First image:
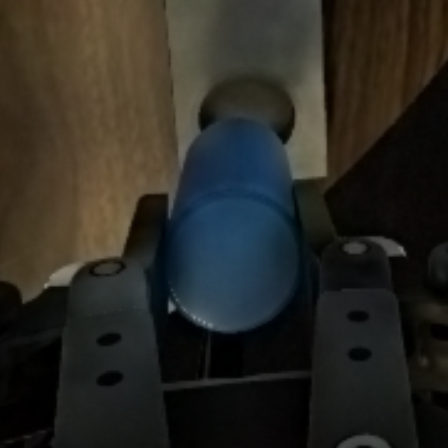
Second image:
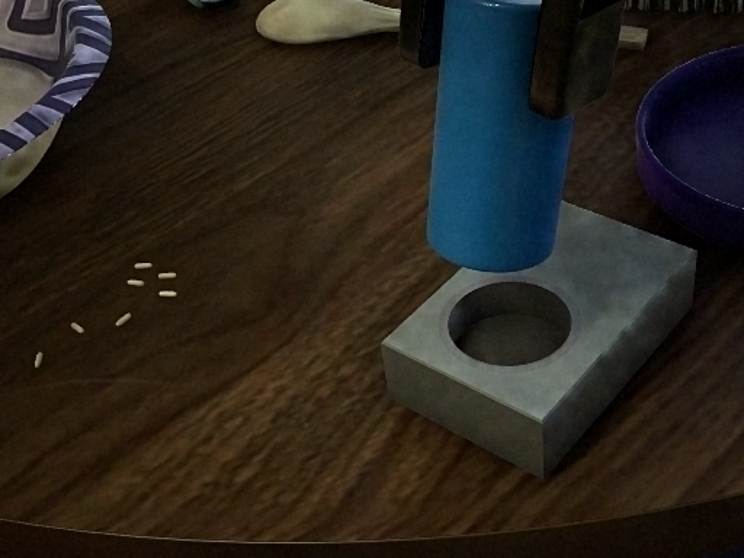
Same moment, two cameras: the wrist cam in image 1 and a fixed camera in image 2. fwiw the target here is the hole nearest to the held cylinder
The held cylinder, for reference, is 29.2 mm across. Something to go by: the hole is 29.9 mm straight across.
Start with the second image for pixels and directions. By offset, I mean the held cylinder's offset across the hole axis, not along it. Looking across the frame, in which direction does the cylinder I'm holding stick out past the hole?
To the left.
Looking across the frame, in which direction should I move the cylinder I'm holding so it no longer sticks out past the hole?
To the right.
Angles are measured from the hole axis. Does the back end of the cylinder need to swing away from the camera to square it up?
No
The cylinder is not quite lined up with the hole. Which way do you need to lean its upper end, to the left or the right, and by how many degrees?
To the left, 9°
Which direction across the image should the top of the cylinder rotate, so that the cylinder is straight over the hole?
Left
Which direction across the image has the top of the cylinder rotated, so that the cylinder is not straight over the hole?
Right
